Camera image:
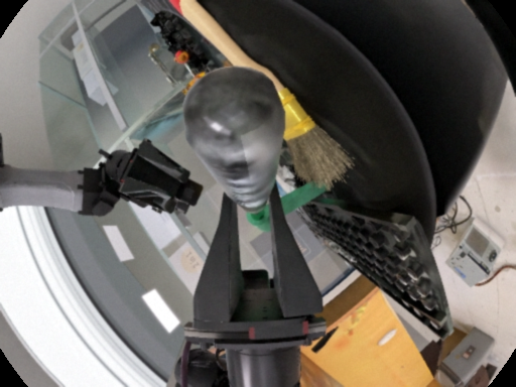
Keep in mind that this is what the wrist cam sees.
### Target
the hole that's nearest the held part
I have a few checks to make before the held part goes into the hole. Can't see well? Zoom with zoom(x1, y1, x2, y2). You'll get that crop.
zoom(210, 170, 320, 280)
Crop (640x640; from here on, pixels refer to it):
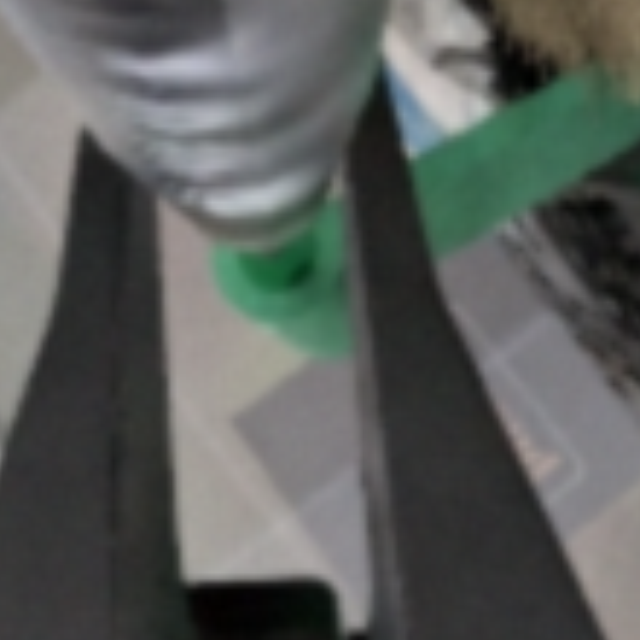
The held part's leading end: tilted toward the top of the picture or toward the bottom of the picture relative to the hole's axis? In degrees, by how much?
6° up
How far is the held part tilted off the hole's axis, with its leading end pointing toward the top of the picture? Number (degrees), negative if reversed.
6
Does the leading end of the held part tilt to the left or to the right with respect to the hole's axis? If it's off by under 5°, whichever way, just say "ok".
left
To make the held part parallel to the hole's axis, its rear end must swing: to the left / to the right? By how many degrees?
14° left
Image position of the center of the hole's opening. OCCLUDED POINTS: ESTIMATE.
(277, 251)
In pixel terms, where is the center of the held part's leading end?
(269, 245)
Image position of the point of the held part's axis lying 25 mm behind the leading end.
(263, 216)
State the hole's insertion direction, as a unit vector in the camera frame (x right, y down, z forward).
[0.27, 0.34, 0.90]
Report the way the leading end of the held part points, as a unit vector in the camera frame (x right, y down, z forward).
[0.03, 0.25, 0.97]
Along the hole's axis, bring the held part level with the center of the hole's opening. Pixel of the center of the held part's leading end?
(277, 252)
